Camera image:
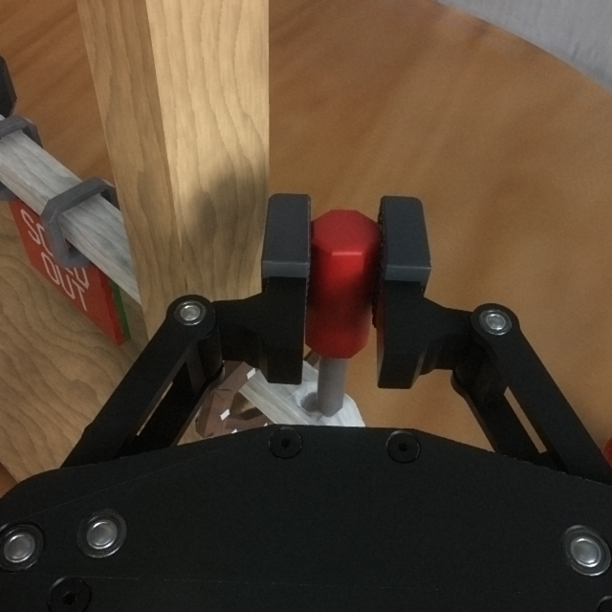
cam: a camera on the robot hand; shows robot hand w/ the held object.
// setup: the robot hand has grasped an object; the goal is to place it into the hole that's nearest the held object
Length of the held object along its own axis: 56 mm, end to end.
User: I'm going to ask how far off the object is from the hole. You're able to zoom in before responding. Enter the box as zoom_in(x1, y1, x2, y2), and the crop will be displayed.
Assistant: zoom_in(230, 330, 420, 520)
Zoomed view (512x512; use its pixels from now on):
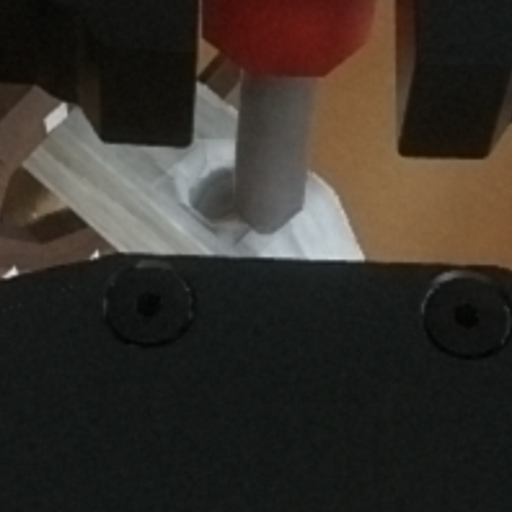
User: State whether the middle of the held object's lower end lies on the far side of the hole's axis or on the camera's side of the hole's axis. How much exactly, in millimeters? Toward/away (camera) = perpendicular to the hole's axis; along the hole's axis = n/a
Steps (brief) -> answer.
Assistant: Bottom at (265, 224), hole at (228, 184)
Gap along the axis ≈ 2.5 mm
Pushed straight in, it lands at (263, 239)
Its miss has a component of 51.8 px towards the camera
Scale that way ≈ 9.52 px/mm
Offset = 51.8 / 9.52 = 5.4 mm
So: Camera's side, 5.4 mm
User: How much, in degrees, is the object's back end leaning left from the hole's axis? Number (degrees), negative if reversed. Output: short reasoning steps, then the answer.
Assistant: Bottom at (265, 224)
20 mm back along its center line: (278, 76)
If it were straight, that would be at (280, 91)
The difference has a component of 3.0 px left
At about 12.56 px/mm, that's 3.0 / 12.56 = 0.2 mm
Its back end leans asin(0.2 / 20) = 1° that way, so its bottom points right
So: 1
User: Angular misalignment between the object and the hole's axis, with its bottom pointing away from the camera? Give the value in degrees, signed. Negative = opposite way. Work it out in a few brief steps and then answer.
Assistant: Bottom at (265, 224)
20 mm back along its center line: (278, 76)
If it were straight, that would be at (280, 91)
The difference has a component of 15.4 px away from the camera
At about 10.12 px/mm, that's 15.4 / 10.12 = 1.5 mm
Its back end leans asin(1.5 / 20) = 4° that way, so its bottom points towards the camera
So: -4
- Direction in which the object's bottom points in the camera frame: [-0.03, 0.70, 0.71]
